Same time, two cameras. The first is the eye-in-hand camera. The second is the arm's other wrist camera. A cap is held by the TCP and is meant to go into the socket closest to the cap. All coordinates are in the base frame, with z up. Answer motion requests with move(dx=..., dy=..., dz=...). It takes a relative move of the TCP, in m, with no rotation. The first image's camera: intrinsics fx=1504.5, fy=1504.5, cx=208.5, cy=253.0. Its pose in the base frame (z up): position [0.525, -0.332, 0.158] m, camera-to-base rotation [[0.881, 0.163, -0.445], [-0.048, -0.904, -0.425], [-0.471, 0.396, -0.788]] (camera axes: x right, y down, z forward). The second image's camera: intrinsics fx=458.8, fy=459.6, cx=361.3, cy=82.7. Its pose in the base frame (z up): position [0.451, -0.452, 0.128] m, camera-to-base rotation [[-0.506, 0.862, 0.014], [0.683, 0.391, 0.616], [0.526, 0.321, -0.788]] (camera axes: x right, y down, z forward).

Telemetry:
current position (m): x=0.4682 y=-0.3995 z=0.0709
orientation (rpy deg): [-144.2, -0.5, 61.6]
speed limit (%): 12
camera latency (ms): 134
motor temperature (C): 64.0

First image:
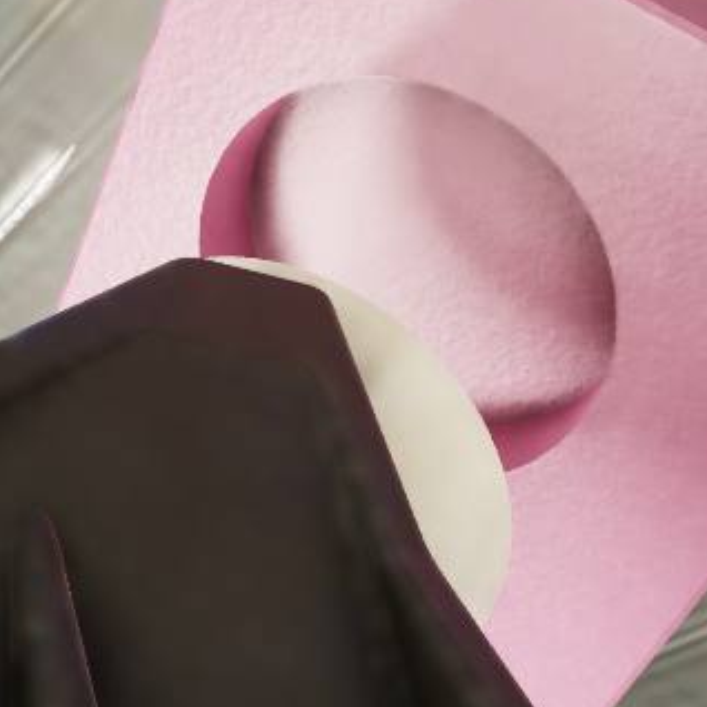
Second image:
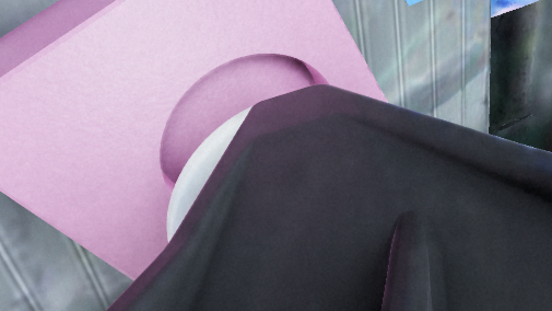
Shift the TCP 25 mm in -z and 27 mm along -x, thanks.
move(dx=-0.0270, dy=0.0000, dz=-0.0250)
